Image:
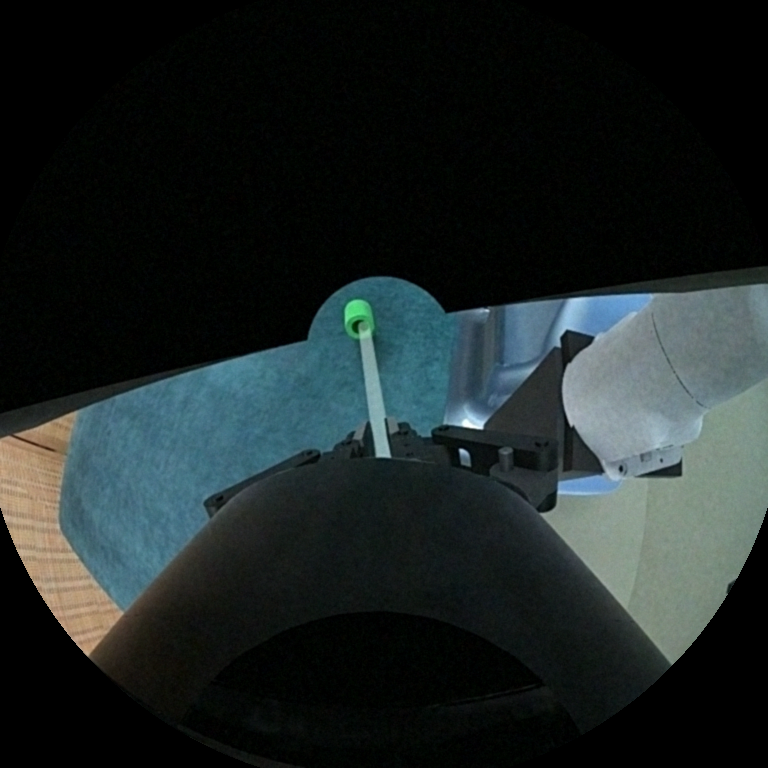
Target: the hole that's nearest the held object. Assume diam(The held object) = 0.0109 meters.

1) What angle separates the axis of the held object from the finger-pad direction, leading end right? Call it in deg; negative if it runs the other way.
0
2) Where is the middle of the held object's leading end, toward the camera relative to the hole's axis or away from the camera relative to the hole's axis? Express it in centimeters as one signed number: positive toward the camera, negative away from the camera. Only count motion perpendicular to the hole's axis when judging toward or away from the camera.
0.1
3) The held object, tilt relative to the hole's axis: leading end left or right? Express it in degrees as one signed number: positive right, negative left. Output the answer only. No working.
0
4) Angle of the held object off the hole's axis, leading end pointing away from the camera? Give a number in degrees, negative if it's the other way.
0
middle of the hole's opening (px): (359, 326)
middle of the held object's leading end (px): (364, 326)
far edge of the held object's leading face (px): (364, 330)
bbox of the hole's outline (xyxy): [351, 319, 368, 333]
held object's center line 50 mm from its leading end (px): (369, 359)
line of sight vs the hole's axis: 33°
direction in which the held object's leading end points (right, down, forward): [-0.14, -0.71, 0.69]
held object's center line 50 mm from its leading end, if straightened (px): (369, 359)
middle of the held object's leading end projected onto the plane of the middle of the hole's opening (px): (363, 325)
